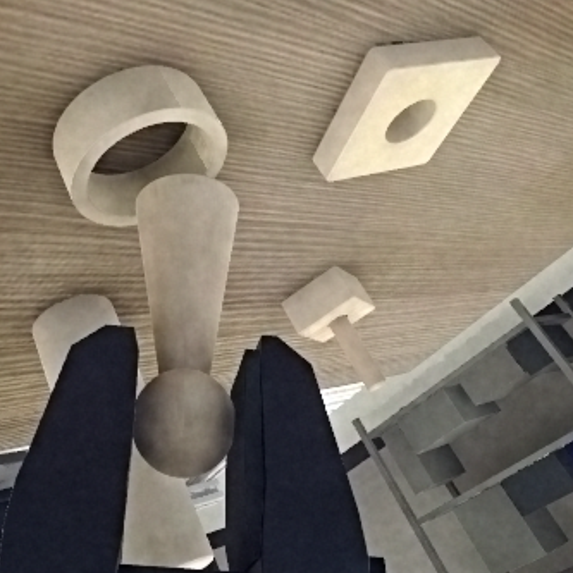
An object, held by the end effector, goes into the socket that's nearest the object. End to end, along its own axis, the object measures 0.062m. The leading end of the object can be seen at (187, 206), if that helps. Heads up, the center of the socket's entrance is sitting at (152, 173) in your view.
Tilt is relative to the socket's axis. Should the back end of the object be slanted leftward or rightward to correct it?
It should be slanted rightward.

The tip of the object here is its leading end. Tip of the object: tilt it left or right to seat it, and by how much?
Left by 22°

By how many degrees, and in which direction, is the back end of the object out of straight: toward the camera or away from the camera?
9°, toward the camera

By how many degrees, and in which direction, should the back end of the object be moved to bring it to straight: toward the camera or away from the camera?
9°, away from the camera

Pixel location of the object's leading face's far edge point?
(198, 236)

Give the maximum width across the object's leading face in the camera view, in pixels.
103 px

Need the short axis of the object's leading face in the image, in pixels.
64 px

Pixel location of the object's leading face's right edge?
(237, 197)

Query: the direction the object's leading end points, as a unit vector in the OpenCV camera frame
[0.01, -0.80, 0.60]

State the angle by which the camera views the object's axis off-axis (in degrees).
51°

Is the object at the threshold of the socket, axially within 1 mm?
no

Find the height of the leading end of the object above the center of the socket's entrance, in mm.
13.0 mm

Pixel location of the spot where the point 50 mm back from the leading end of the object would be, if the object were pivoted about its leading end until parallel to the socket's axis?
(286, 395)

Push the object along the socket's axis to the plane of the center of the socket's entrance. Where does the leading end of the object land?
(166, 167)

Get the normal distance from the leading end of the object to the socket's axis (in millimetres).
3.7 mm
